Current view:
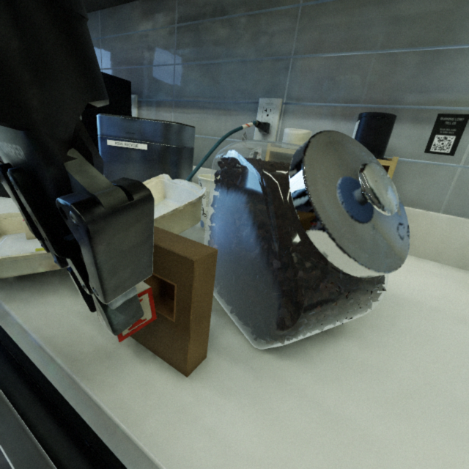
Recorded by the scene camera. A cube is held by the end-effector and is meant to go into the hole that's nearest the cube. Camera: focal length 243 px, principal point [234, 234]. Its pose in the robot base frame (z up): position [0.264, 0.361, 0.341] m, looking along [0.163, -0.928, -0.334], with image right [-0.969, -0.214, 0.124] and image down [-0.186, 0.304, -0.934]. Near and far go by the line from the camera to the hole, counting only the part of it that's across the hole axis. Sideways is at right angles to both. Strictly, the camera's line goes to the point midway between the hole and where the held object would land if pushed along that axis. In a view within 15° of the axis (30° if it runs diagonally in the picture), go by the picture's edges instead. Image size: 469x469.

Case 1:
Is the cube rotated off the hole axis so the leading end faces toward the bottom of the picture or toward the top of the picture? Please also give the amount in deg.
Up, 1°

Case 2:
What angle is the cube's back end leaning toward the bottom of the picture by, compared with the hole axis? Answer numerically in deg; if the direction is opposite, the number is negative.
1

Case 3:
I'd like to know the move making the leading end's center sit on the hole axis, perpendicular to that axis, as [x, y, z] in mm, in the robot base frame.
[-6.4, 2.3, -2.5]

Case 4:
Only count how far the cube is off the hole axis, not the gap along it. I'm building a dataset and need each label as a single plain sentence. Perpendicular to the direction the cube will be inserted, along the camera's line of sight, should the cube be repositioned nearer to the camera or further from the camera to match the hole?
It should be repositioned nearer to the camera.

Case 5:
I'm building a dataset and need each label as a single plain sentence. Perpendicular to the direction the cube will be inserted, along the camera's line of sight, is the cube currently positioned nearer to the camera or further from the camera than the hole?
It is positioned further from the camera.

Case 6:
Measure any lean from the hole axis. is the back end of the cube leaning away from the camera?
yes

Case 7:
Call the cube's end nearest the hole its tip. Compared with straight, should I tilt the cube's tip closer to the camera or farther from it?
Farther from the camera.

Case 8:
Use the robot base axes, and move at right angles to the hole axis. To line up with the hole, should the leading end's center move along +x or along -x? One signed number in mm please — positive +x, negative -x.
-6.4

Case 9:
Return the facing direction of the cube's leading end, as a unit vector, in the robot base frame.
[-0.44, -0.88, 0.14]

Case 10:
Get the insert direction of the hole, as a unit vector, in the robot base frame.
[-0.33, -0.94, 0.00]

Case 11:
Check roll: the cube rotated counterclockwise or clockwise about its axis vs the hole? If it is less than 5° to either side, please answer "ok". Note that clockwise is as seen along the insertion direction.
ok

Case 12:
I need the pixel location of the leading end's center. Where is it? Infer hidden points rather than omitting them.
[143, 294]

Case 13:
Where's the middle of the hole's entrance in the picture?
[159, 295]

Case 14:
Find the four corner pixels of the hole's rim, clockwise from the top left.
[146, 271], [175, 285], [173, 319], [146, 303]

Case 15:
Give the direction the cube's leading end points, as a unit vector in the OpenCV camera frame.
[0.64, -0.32, 0.70]

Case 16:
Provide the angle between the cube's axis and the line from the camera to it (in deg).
70°

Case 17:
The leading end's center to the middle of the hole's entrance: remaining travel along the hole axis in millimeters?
10.4 mm

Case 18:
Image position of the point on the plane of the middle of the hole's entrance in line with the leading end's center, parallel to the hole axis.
[153, 289]

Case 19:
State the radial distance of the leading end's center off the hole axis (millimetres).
7.3 mm
